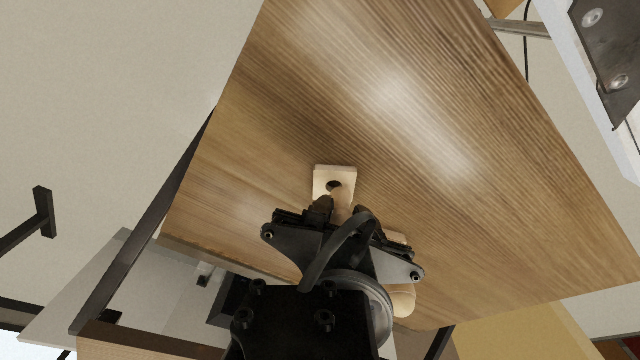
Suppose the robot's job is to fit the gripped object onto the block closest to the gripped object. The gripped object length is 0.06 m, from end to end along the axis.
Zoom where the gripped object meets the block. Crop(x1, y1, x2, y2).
crop(260, 140, 390, 270)
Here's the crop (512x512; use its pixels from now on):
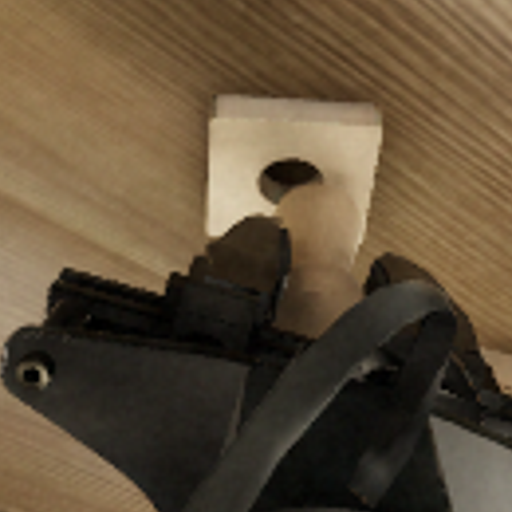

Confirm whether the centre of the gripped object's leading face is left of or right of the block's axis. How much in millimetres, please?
right, 7.2 mm

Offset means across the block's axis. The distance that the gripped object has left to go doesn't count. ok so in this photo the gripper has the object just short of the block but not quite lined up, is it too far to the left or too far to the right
too far to the right

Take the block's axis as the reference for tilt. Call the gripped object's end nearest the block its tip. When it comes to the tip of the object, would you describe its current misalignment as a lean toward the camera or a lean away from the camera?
Away

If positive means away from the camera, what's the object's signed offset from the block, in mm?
+6.3 mm
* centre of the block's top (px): (289, 184)
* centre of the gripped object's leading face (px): (316, 226)
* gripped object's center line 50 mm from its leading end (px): (317, 308)
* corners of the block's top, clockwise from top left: (208, 116), (383, 126), (361, 245), (206, 236)
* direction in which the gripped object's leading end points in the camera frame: [0.09, -0.27, 0.96]
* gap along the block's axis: 9.7 mm
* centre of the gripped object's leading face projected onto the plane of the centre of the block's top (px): (315, 201)
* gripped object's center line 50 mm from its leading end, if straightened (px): (320, 382)
